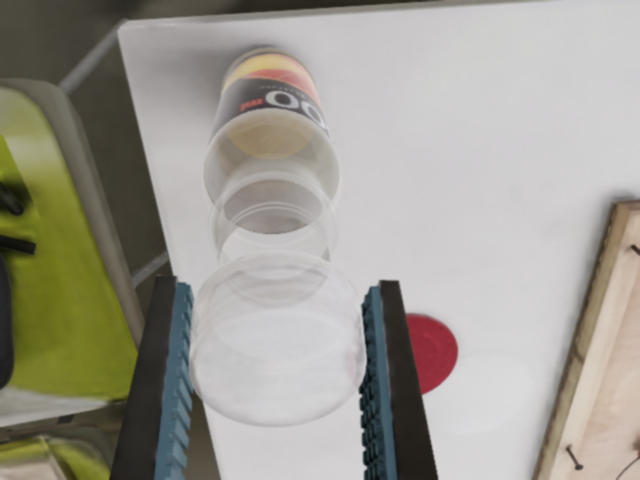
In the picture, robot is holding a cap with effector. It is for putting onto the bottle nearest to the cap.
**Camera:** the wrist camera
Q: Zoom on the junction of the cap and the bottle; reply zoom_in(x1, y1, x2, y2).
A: zoom_in(100, 190, 370, 460)
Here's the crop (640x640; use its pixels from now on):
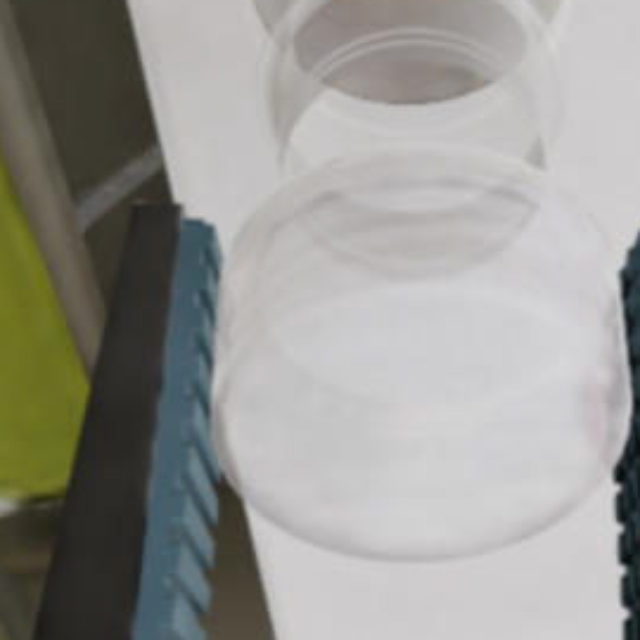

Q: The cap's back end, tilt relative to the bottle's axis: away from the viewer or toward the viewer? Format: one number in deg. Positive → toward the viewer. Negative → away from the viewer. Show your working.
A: Leading end at (420, 292)
20 mm back along its center line: (425, 439)
If it were straight, that would be at (423, 425)
The difference has a component of 14.2 px away from the viewer
At about 7.88 px/mm, that's 14.2 / 7.88 = 1.8 mm
Its back end leans asin(1.8 / 20) = 5° that way, so its leading end points toward the viewer
Answer: -5

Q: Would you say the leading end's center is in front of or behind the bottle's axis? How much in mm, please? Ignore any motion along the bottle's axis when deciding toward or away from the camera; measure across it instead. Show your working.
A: Leading end at (420, 292), bottle at (414, 163)
Gap along the axis ≈ 25.0 mm
Pushed straight on, it lands at (418, 167)
Its miss has a component of 4.3 px away from the viewer
Scale that way ≈ 6.82 px/mm
Offset = 4.3 / 6.82 = 0.6 mm
Answer: behind, 0.6 mm

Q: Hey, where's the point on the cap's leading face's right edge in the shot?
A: (616, 286)

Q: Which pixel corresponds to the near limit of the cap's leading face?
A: (418, 132)

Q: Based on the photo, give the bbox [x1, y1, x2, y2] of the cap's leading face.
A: [219, 133, 616, 425]

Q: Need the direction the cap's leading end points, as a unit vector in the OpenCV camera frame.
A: [-0.09, -0.58, 0.81]

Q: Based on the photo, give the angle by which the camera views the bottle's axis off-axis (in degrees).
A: 32°

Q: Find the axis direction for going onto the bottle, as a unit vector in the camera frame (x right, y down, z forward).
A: [-0.08, -0.50, 0.86]
